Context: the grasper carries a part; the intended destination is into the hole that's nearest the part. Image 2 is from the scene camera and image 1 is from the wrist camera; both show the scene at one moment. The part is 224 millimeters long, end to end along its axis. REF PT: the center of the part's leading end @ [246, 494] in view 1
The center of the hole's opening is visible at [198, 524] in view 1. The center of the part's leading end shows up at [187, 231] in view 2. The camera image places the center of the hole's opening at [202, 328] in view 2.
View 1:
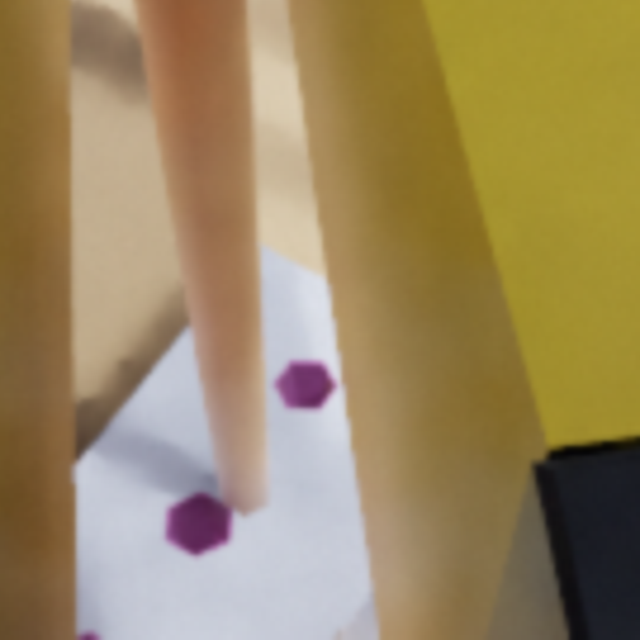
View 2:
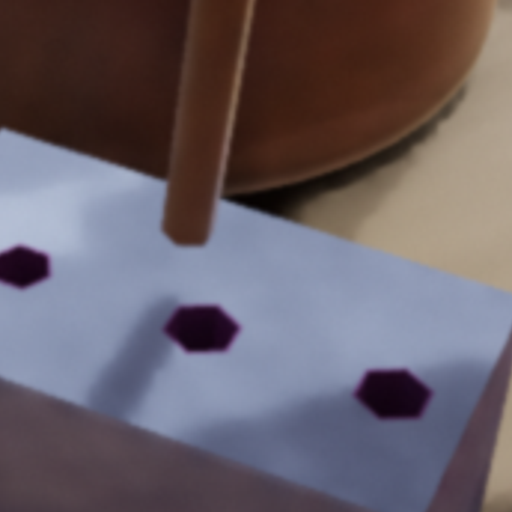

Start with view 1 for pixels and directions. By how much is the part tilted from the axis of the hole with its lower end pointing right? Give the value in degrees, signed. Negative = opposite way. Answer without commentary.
-1

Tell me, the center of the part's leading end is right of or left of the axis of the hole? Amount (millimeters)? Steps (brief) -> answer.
Lower end at [246, 494], hole at [198, 524]
Gap along the axis ≈ 7.5 mm
Pushed straight in, it lands at [250, 515]
Its miss has a component of 52.0 px right
Scale that way ≈ 10.73 px/mm
Offset = 52.0 / 10.73 = 4.8 mm
=> 4.8 mm right

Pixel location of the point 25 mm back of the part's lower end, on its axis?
[239, 434]

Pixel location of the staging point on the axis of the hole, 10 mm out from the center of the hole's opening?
[191, 496]

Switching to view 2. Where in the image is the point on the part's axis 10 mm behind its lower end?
[201, 140]

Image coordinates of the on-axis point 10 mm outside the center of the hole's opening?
[208, 245]

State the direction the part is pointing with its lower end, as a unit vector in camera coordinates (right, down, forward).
[-0.14, 0.76, 0.64]

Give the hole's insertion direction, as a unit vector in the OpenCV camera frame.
[-0.07, 0.73, 0.68]

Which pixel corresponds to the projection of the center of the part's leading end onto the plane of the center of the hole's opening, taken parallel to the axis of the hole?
[183, 293]

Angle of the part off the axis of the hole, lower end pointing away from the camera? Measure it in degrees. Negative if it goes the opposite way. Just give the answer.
-3

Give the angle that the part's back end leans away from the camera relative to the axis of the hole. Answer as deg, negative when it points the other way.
3
